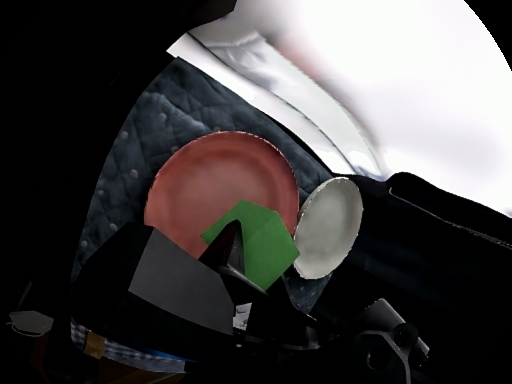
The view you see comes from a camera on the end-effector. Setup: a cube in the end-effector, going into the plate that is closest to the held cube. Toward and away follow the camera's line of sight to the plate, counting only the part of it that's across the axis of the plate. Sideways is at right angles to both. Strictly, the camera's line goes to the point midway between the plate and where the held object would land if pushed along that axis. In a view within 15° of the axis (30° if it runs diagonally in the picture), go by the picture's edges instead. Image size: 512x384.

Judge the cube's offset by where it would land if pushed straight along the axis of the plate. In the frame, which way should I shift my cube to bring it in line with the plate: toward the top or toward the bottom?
top

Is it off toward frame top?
No

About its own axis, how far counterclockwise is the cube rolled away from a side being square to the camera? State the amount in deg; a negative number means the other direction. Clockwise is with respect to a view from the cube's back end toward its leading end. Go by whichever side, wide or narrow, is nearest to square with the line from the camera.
-13

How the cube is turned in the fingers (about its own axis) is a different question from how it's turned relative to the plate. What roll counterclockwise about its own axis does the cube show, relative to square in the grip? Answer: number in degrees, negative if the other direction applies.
-9

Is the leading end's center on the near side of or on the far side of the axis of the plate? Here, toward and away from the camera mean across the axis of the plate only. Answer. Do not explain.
Near side

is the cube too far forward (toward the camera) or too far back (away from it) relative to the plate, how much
too far forward, 12.7 mm

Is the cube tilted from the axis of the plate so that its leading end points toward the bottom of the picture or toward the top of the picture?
Down

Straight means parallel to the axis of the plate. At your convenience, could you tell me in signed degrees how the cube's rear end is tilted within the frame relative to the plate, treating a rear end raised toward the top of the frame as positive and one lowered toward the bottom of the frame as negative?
+4°
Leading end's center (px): (236, 235)
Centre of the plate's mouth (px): (233, 220)
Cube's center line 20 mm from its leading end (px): (247, 243)
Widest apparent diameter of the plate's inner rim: 163 px
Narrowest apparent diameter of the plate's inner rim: 144 px
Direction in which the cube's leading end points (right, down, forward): [-0.54, -0.16, 0.83]
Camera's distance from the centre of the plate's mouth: 22.3 cm
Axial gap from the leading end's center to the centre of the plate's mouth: 42.0 mm
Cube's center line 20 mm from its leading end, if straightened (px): (246, 245)
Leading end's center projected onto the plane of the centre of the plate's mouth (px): (220, 220)
